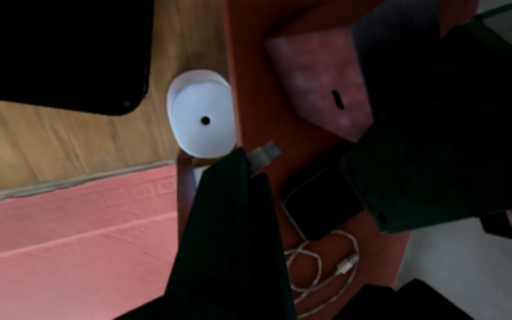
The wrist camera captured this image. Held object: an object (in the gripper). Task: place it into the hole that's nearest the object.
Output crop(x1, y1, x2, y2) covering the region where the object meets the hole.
crop(210, 0, 390, 180)
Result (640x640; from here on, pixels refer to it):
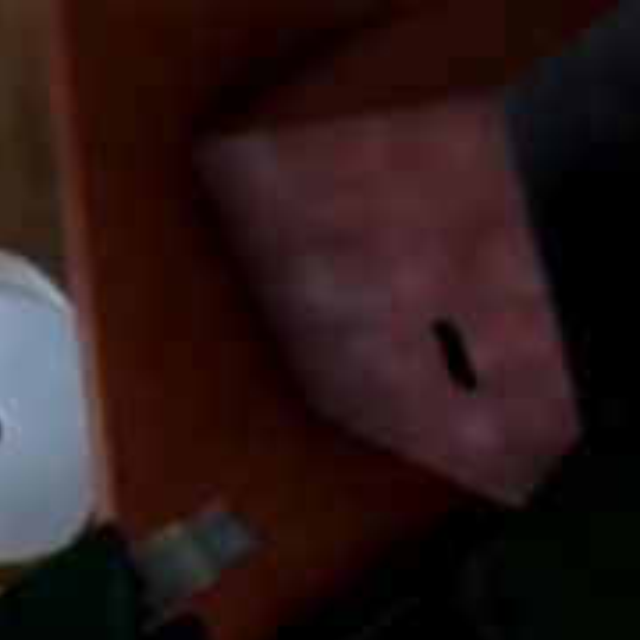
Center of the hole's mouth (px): (455, 355)
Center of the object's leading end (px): (238, 519)
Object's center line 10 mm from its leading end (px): (179, 561)
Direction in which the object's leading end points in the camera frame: [0.80, -0.56, -0.19]
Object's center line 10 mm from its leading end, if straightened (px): (178, 561)
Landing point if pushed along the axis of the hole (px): (475, 356)
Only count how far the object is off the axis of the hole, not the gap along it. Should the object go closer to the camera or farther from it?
Farther
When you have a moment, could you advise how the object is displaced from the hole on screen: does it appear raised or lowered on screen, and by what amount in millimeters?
Lowered, 2 mm
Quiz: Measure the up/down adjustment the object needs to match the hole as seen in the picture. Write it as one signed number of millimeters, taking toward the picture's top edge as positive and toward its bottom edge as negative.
+2 mm
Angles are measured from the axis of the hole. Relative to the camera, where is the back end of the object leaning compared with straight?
Away from the camera
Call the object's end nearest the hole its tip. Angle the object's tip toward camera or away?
away
